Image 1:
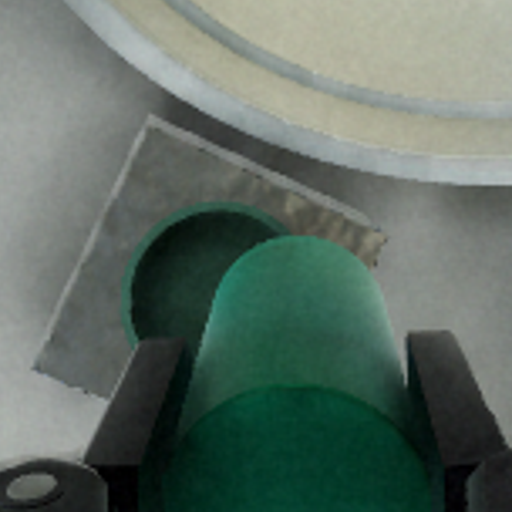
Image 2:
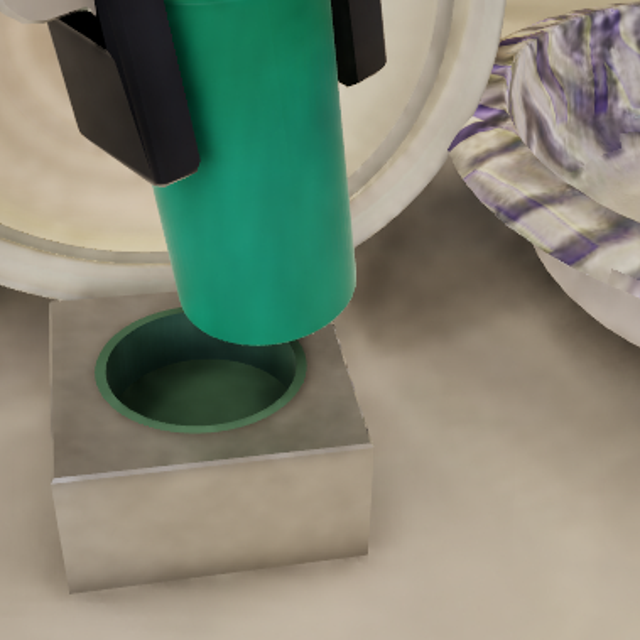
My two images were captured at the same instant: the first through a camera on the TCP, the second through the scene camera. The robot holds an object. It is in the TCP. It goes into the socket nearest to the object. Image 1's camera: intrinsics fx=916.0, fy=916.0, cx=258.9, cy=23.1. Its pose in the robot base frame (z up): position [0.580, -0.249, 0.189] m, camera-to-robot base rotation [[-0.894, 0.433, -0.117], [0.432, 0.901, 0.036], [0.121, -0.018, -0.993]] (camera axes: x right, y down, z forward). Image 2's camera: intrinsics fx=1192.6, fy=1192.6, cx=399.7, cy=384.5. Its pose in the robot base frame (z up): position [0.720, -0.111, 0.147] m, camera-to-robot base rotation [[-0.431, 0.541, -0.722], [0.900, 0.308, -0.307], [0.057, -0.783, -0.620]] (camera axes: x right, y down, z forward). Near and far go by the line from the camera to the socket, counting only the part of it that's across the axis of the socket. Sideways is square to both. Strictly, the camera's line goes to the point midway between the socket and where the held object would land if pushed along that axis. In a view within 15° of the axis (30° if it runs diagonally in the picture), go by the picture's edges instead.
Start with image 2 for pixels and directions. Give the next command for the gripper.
Swing the object's rear end 7° to the right and 7° further from the camera, pivoting on its leading end. Shift the object 11 mm to the left and 6 mm nearer to the camera. Then slide it straight in.
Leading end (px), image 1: (299, 321)
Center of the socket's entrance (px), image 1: (218, 298)
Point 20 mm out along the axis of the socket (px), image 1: (227, 333)
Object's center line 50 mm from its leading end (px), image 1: (297, 478)
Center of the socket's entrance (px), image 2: (202, 364)
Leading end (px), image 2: (268, 284)
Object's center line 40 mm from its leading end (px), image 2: (233, 73)
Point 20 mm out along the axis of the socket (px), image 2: (196, 263)
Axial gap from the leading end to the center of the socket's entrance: 12 mm
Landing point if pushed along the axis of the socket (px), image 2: (269, 342)
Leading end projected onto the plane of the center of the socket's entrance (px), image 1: (288, 301)
